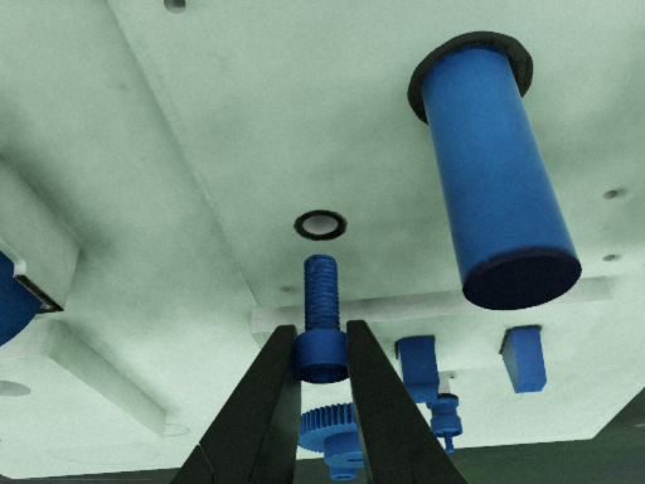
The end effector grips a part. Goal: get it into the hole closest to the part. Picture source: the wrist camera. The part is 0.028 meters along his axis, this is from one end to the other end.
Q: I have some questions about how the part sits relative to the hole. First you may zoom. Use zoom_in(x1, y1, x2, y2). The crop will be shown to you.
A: zoom_in(200, 170, 430, 400)
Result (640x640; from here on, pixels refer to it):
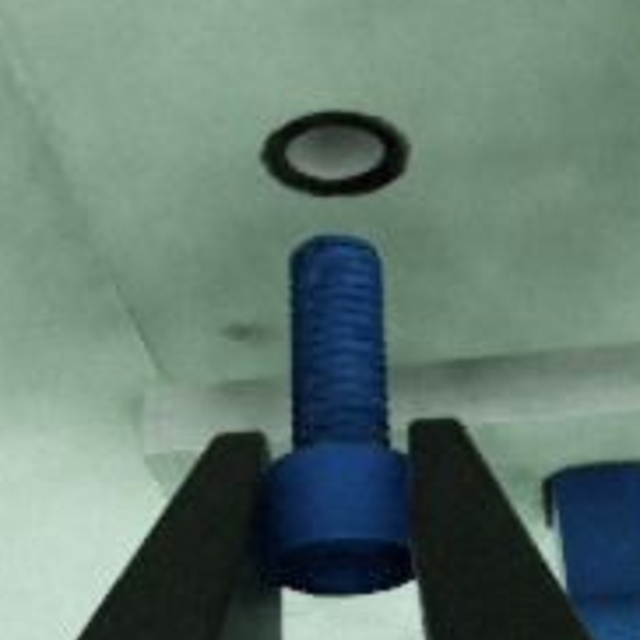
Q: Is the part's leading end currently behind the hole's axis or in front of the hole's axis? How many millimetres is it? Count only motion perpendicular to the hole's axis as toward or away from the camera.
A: 3.9 mm behind
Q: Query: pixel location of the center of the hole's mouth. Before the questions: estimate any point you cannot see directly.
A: (335, 156)
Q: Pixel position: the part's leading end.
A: (335, 259)
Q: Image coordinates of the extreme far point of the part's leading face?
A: (336, 283)
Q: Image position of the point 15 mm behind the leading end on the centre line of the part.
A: (340, 417)
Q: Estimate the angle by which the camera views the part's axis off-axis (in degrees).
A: 58
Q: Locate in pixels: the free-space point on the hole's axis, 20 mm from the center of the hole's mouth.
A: (343, 359)
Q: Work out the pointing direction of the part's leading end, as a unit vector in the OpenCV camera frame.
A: [-0.03, -0.82, 0.57]
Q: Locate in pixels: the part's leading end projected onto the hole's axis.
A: (338, 234)
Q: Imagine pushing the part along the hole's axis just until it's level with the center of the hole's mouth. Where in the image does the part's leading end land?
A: (332, 182)
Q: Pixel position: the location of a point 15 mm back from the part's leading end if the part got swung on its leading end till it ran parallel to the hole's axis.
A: (341, 417)
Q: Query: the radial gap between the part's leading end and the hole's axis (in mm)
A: 4.0
